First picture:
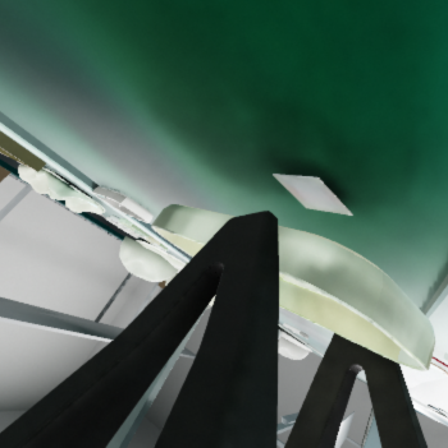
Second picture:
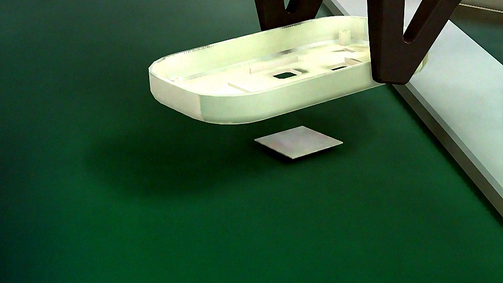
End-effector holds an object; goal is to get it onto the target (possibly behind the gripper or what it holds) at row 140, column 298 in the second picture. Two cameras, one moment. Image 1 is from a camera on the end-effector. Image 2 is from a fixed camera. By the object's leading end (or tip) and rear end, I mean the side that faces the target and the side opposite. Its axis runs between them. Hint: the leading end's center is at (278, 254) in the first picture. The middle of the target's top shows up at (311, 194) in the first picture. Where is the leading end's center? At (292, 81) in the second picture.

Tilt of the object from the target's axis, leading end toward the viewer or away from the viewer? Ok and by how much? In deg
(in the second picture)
toward, 1°
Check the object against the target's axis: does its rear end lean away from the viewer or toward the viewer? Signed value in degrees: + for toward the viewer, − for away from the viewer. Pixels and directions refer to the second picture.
-1
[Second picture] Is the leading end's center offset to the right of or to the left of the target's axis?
left
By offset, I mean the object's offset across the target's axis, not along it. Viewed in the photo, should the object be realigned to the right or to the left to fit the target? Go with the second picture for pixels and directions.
Right
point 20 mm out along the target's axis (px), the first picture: (286, 245)
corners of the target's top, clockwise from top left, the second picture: (253, 139), (302, 124), (342, 142), (292, 158)
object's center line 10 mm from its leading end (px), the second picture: (291, 54)
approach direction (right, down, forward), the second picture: [0.04, 0.93, 0.38]
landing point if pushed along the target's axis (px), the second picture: (294, 143)
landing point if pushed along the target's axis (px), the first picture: (307, 196)
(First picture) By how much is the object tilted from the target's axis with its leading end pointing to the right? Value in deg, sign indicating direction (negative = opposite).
1
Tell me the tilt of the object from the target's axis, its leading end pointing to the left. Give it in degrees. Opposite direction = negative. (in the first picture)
-1
